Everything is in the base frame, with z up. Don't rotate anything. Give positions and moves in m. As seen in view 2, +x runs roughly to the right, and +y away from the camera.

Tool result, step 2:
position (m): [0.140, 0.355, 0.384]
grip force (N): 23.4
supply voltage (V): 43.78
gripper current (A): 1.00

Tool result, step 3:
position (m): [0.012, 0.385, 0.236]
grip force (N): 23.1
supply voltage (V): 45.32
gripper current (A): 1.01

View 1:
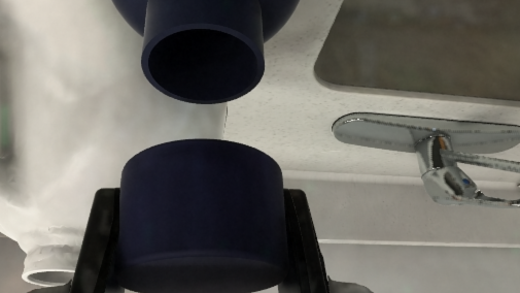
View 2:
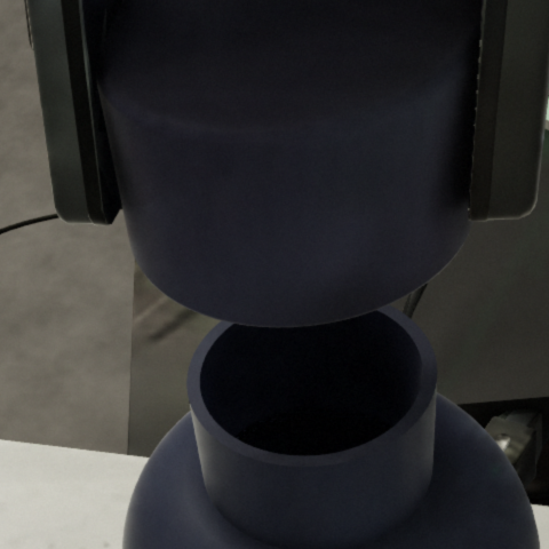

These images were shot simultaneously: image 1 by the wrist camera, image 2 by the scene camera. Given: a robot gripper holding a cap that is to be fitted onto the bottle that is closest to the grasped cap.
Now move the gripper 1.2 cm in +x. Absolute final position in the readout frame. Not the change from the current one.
[0.024, 0.385, 0.236]

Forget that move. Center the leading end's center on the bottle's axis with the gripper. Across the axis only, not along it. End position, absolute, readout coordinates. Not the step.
[0.013, 0.389, 0.236]
